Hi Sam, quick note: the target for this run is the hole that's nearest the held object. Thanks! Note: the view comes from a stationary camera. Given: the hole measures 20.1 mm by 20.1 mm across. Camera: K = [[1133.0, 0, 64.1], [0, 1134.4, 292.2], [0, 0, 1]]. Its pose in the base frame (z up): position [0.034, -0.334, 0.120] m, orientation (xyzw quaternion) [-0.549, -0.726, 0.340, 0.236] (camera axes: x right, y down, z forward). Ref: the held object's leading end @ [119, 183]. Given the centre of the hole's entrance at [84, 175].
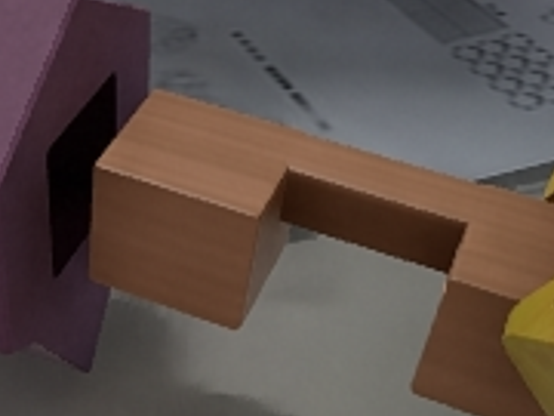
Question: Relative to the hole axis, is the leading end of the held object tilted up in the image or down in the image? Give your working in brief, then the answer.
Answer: Leading end at [119, 183]
30 mm back along its center line: [349, 257]
If it were straight, that would be at [353, 241]
The difference has a component of 15.7 px down in the image
At about 8.51 px/mm, that's 15.7 / 8.51 = 1.8 mm
Its tail end leans asin(1.8 / 30) = 3° that way, so its leading end points up in the image
So: up
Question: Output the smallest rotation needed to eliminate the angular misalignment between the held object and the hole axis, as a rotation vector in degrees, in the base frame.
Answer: [4, -1, 1]
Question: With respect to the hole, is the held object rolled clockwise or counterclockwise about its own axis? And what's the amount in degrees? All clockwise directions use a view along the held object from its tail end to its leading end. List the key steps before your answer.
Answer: Across its leading end, its midline runs from [115, 238] to [123, 122]
Matched to the hole, that would run from [115, 239] to [124, 121]
So it's rolled about 1° counterclockwise
So: counterclockwise, 1°
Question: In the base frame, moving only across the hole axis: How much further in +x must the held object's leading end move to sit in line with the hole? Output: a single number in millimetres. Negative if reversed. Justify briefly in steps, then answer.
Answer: Move down in the image ≈ 0.1 mm, along [0.61, -0.10, -0.79]
Move away from the camera ≈ -0.5 mm, along [-0.78, 0.12, -0.62]
x: 0.1 × 0.61 + -0.5 × -0.78 = 0.5 mm
So: 0.5
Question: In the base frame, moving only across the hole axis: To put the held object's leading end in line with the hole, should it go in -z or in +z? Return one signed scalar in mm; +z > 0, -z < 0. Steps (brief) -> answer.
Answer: Move down in the image ≈ 0.1 mm, along [0.61, -0.10, -0.79]
Move away from the camera ≈ -0.5 mm, along [-0.78, 0.12, -0.62]
z: 0.1 × -0.79 + -0.5 × -0.62 = 0.2 mm
So: 0.2
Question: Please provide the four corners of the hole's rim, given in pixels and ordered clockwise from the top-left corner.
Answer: [115, 68], [116, 195], [53, 282], [46, 151]
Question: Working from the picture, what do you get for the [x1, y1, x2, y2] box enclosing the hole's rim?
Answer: [46, 68, 116, 282]
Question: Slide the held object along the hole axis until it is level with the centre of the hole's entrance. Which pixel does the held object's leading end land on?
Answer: [86, 174]
